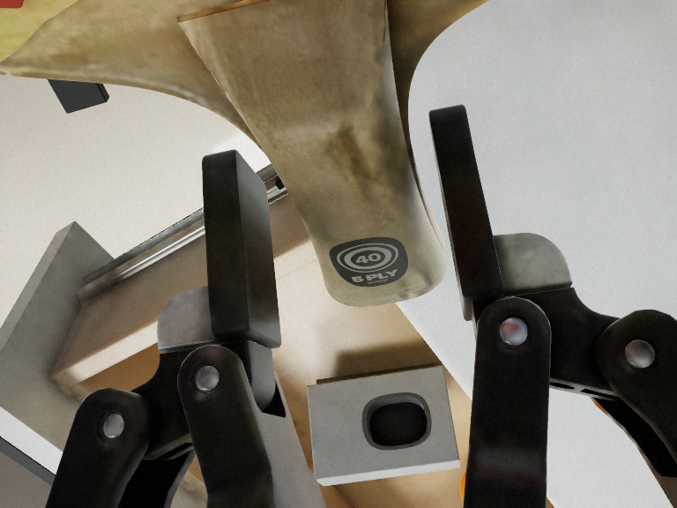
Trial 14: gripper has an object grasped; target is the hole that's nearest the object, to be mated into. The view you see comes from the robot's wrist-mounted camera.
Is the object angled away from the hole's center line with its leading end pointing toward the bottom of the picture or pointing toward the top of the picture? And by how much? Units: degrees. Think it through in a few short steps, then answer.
Leading end at (383, 261)
50 mm back along its center line: (354, 166)
If it were straight, that would be at (356, 160)
The difference has a component of 5.1 px toward the bottom of the picture
At about 4.18 px/mm, that's 5.1 / 4.18 = 1.2 mm
Its rear end leans asin(1.2 / 50) = 1° that way, so its leading end points toward the top of the picture
=> 1° up
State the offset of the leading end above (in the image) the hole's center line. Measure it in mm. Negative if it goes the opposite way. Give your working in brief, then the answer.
Leading end at (383, 261), hole at (396, 420)
Gap along the axis ≈ 289.3 mm
Pushed straight in, it lands at (433, 444)
Its miss has a component of 24.8 px toward the bottom of the picture
Scale that way ≈ 1.56 px/mm
Offset = 24.8 / 1.56 = 15.9 mm
=> -15.9
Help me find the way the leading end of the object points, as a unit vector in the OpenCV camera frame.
[0.18, 0.39, 0.90]
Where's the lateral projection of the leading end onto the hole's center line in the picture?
(301, 215)
